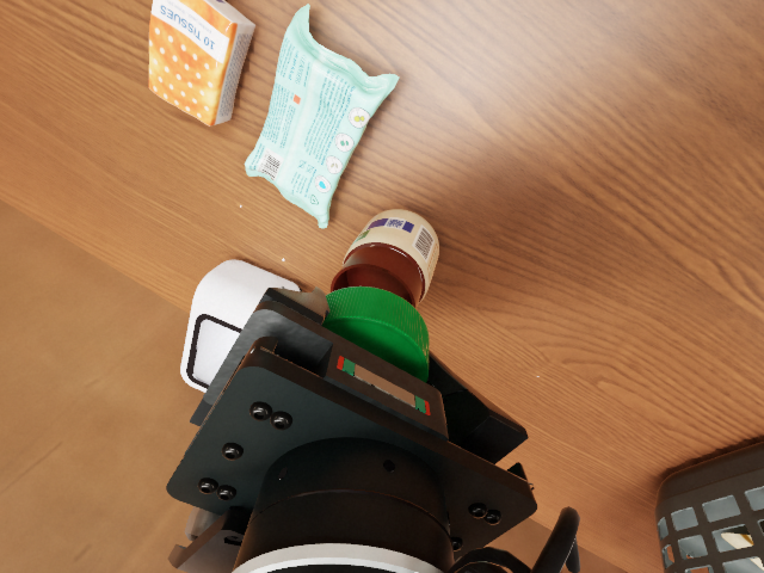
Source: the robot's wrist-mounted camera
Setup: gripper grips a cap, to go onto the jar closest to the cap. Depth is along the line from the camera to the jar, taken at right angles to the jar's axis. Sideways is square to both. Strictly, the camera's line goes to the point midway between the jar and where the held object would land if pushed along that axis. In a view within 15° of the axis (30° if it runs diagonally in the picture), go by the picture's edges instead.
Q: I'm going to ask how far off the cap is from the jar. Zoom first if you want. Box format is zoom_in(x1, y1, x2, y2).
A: zoom_in(210, 210, 450, 450)
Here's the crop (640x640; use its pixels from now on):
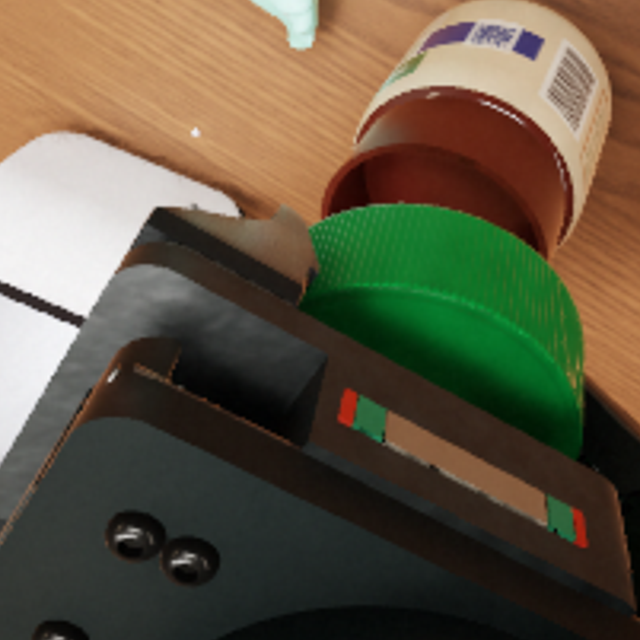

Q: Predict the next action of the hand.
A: Swing the cap's back end 9° to the left and 7° further from the camera, pivoting on its leading end. Move the cap 6.4 mm to the left and 11.2 mm further from the camera. Then guide it straight on.
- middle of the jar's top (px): x=431, y=245
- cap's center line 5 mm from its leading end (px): x=413, y=358
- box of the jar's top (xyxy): [320, 144, 548, 334]
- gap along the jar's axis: 40.1 mm
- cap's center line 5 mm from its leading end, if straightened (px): x=409, y=358
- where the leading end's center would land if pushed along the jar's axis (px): x=470, y=226
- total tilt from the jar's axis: 11°
